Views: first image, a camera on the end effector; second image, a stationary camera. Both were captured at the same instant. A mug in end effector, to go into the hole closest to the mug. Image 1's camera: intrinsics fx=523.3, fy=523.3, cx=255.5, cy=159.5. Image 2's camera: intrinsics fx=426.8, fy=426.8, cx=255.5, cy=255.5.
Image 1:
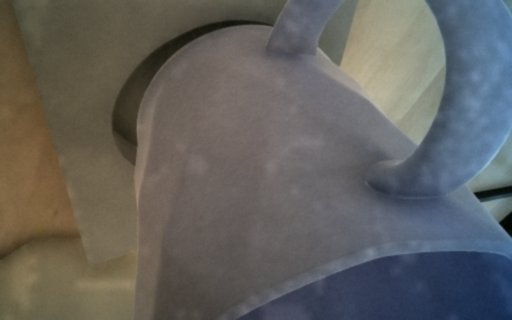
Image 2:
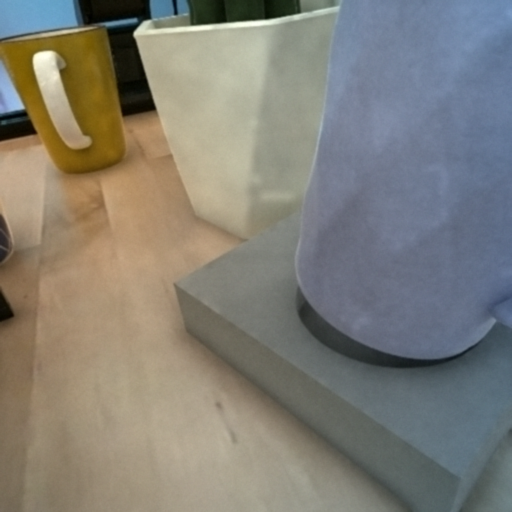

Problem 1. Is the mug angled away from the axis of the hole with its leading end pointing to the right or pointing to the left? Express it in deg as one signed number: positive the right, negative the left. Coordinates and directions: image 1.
4
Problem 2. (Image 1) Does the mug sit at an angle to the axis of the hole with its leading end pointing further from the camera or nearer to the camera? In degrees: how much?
15° further
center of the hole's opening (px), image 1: (215, 108)
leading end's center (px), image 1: (241, 119)
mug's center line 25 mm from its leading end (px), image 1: (260, 163)
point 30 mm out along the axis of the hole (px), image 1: (248, 171)
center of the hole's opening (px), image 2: (387, 297)
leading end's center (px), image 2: (385, 287)
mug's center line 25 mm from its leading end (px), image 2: (411, 231)
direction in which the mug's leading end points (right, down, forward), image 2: [-0.17, 0.80, 0.57]
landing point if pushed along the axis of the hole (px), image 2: (384, 307)
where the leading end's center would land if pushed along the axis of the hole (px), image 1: (231, 100)
